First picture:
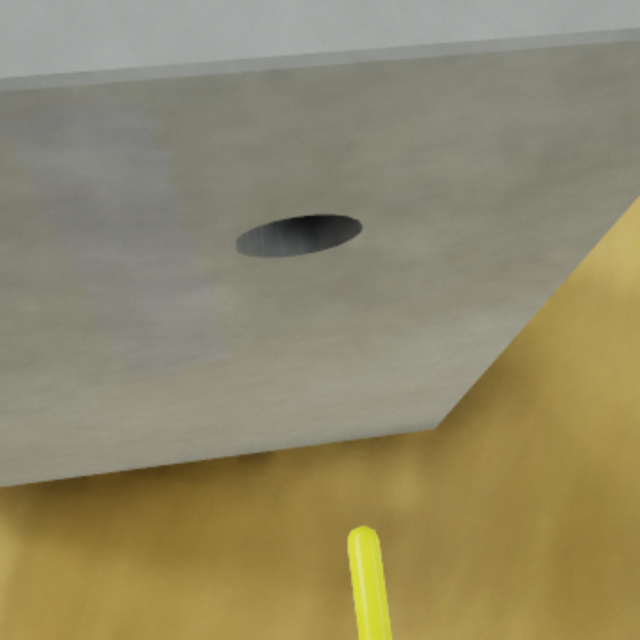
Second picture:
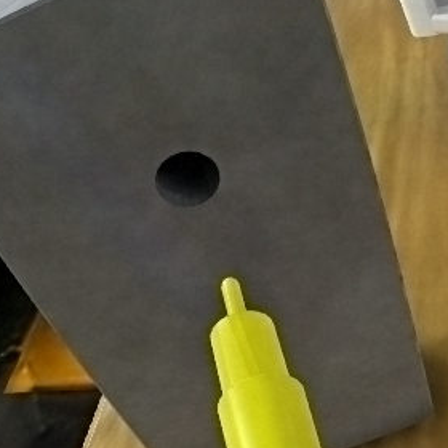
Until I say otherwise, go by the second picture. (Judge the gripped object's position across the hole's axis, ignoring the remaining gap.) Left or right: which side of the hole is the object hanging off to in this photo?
right
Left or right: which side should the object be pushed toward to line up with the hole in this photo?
left
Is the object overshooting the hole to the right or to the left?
right
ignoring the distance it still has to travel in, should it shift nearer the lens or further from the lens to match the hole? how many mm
nearer the lens, 3 mm
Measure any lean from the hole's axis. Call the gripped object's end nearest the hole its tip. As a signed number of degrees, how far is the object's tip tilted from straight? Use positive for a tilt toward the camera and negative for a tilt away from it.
+7°
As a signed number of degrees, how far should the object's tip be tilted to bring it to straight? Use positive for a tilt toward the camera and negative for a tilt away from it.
-7°
